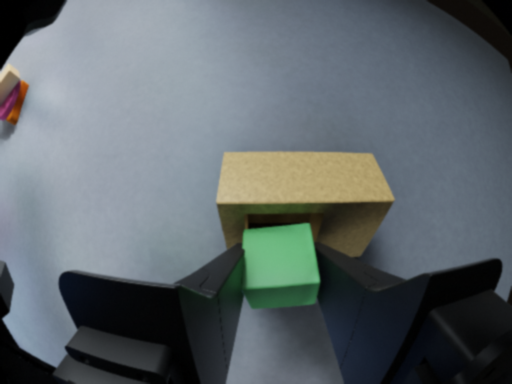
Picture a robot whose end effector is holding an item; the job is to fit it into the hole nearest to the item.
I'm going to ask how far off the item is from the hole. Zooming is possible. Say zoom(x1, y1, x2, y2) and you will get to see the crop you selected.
zoom(200, 190, 360, 350)
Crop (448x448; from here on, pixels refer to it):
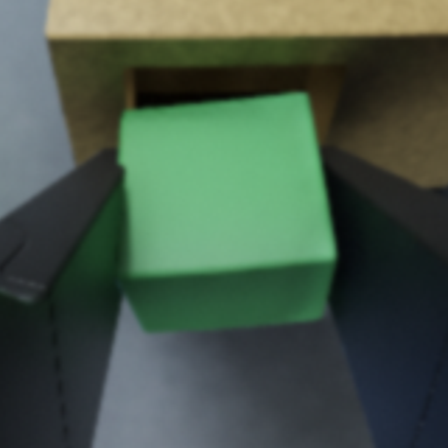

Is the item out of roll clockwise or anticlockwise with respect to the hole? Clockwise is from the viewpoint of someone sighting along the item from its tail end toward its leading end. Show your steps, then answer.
Across its leading end, its midline runs from (136, 146) to (303, 130)
Matched to the hole, that would run from (135, 140) to (303, 136)
So it's rolled about 7° anticlockwise
=> anticlockwise

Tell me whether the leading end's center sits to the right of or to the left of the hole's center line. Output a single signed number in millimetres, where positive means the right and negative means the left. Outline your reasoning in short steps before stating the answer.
Leading end at (219, 139), hole at (230, 123)
Gap along the axis ≈ 1.9 mm
Pushed straight in, it lands at (219, 129)
Its miss has a component of 12.0 px to the left
Scale that way ≈ 5.93 px/mm
Offset = 12.0 / 5.93 = 2.0 mm
=> -2.0

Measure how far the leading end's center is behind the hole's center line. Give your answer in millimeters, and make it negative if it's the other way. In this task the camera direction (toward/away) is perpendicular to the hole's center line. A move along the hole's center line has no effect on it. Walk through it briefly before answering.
Leading end at (219, 139), hole at (230, 123)
Gap along the axis ≈ 1.9 mm
Pushed straight in, it lands at (219, 129)
Its miss has a component of 5.8 px away from the viewer
Scale that way ≈ 3.21 px/mm
Offset = 5.8 / 3.21 = 1.8 mm
=> 1.8

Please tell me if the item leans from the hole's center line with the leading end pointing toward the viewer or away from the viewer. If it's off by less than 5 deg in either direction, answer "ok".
ok

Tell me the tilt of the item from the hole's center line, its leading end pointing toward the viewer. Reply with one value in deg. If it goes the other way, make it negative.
-1
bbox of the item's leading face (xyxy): [122, 84, 306, 182]
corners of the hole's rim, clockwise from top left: (122, 66), (349, 63), (315, 165), (132, 169)
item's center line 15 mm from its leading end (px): (225, 218)
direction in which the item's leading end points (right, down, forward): [-0.01, -0.71, 0.70]
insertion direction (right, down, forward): [0.01, -0.73, 0.69]
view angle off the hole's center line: 57 deg
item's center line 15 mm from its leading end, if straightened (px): (224, 219)
